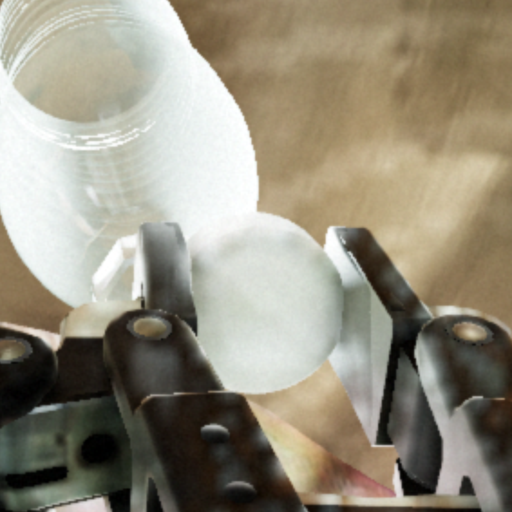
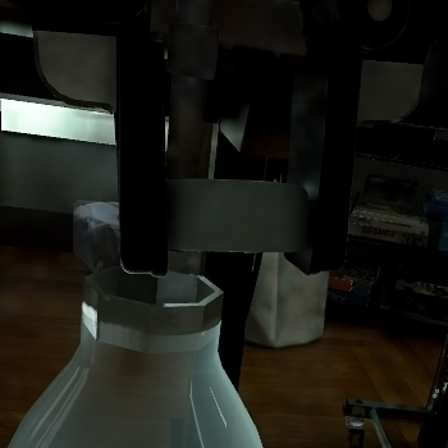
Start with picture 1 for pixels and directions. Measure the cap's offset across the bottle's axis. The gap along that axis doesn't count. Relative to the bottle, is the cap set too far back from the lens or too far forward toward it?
Too far forward toward the lens, 0.7 mm.

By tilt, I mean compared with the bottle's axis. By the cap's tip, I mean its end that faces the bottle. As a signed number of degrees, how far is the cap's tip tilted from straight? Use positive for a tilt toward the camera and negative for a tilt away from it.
-12.7°

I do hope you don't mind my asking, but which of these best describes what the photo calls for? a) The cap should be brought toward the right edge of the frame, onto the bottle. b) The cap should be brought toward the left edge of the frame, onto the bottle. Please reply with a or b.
b

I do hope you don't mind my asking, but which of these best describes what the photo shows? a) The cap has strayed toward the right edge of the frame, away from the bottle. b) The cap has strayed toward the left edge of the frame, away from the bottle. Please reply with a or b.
a
